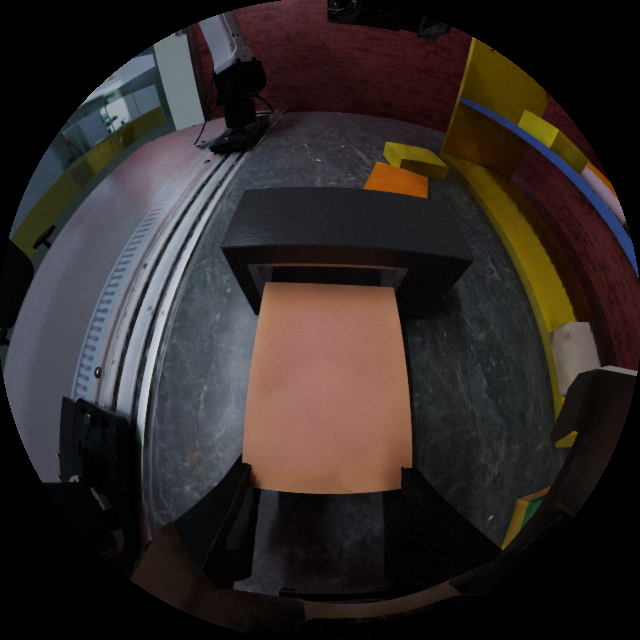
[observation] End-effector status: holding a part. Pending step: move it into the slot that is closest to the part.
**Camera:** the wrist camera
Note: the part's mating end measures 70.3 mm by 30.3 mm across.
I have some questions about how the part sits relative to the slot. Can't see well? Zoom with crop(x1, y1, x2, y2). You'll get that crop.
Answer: crop(150, 110, 520, 480)
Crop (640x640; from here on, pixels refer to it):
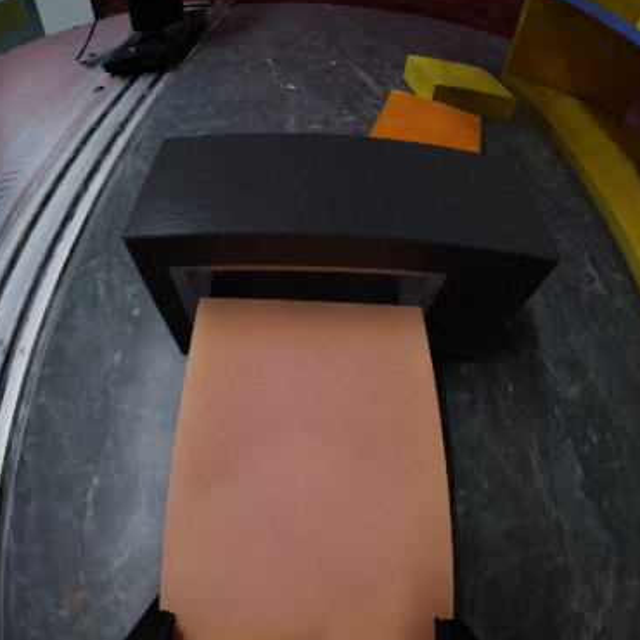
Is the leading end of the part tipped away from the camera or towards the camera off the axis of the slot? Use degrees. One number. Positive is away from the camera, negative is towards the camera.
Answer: 4
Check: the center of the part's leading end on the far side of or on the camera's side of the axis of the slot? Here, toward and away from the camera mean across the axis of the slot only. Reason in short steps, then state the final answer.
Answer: Leading end at x=308, y=327, slot at x=306, y=302
Gap along the axis ≈ 3.4 mm
Pushed straight in, it lands at x=309, y=318
Its miss has a component of 16.3 px away from the camera
Scale that way ≈ 1.63 px/mm
Offset = 16.3 / 1.63 = 10.0 mm
Answer: Far side
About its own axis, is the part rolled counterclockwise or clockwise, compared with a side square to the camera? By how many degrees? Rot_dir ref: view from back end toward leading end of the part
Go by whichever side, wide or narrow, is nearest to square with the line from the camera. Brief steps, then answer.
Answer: Across its leading end, its midline runs from x=207, y=324 to x=408, y=331
Square to the camera, that would run from x=208, y=327 to x=409, y=328
So it's rolled about 3° clockwise
Answer: Clockwise, 3°
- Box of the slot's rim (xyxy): [184, 270, 431, 331]
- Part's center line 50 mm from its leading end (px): x=307, y=474
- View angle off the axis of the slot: 56°
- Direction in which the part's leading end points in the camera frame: [0.03, -0.88, 0.48]
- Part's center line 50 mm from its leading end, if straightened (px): x=307, y=476
